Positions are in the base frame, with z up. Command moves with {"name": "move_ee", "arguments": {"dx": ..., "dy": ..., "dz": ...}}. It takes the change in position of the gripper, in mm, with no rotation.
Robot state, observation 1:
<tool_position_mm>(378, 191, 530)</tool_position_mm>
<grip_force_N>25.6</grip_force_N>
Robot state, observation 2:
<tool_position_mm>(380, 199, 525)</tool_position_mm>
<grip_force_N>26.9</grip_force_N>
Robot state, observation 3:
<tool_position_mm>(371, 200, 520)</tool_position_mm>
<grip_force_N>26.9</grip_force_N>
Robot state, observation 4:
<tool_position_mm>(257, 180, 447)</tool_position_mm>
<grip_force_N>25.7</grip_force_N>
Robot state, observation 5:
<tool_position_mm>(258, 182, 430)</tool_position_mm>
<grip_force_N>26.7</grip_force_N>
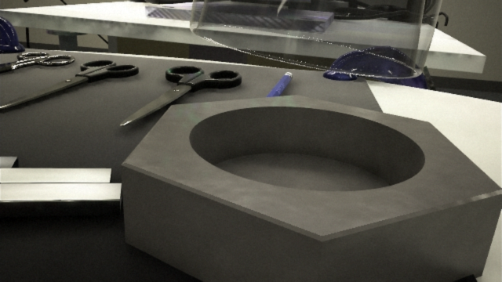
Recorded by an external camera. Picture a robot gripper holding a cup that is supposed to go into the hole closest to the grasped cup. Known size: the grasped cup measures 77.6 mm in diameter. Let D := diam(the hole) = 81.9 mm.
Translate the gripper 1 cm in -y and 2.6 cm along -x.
{"name": "move_ee", "arguments": {"dx": -26, "dy": -10, "dz": 0}}
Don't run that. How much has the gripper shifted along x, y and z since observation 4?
(1, 2, -17)
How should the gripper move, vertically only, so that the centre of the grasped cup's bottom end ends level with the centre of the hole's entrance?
{"name": "move_ee", "arguments": {"dx": 0, "dy": 0, "dz": -31}}
